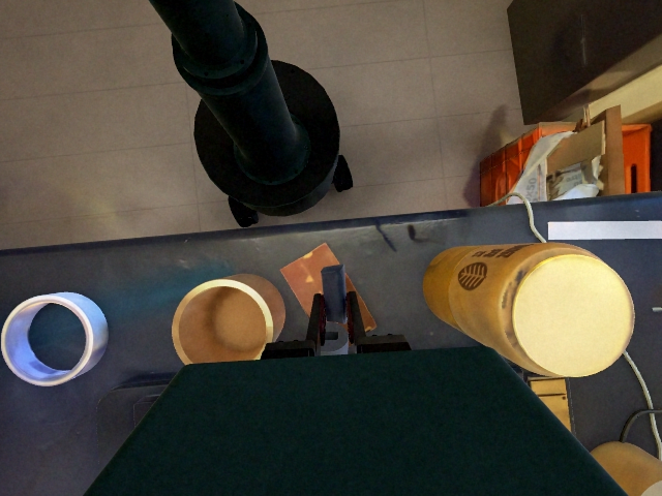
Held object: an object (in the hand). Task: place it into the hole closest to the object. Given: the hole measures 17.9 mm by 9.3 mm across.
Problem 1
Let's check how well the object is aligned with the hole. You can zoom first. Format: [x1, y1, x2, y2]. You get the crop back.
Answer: [280, 260, 400, 380]
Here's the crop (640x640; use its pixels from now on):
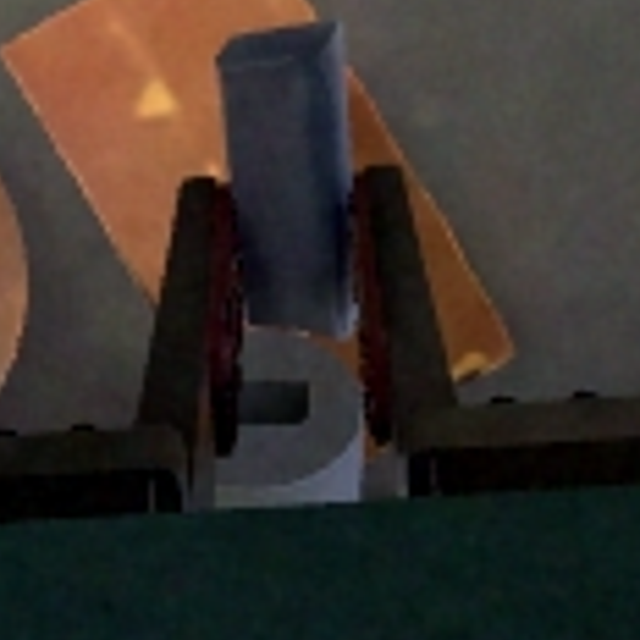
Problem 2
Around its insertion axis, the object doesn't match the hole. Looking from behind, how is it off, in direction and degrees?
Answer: Clockwise by 19°
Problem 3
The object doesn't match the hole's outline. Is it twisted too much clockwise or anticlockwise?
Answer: clockwise
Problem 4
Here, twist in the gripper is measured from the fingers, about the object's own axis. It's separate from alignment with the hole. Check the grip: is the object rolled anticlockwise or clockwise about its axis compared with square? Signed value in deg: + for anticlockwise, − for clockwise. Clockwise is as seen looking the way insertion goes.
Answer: -19
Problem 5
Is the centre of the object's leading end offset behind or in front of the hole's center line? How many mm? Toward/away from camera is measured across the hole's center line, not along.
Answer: 4.7 mm in front
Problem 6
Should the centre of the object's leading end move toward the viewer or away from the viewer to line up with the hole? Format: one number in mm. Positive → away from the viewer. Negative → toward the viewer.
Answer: 4.7
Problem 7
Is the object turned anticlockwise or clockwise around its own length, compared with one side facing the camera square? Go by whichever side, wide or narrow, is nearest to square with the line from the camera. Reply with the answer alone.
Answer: Clockwise
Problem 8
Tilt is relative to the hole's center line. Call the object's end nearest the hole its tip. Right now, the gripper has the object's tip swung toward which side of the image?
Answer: Right
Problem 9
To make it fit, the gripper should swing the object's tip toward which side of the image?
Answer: Left
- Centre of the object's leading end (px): [300, 321]
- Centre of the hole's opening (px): [254, 402]
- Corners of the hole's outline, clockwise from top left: [200, 381], [309, 381], [311, 424], [198, 424]
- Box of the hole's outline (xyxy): [198, 381, 311, 424]
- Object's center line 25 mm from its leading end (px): [288, 188]
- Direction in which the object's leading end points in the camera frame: [0.08, 0.89, 0.45]
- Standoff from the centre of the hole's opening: 21.4 mm
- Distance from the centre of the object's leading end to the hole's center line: 8.4 mm
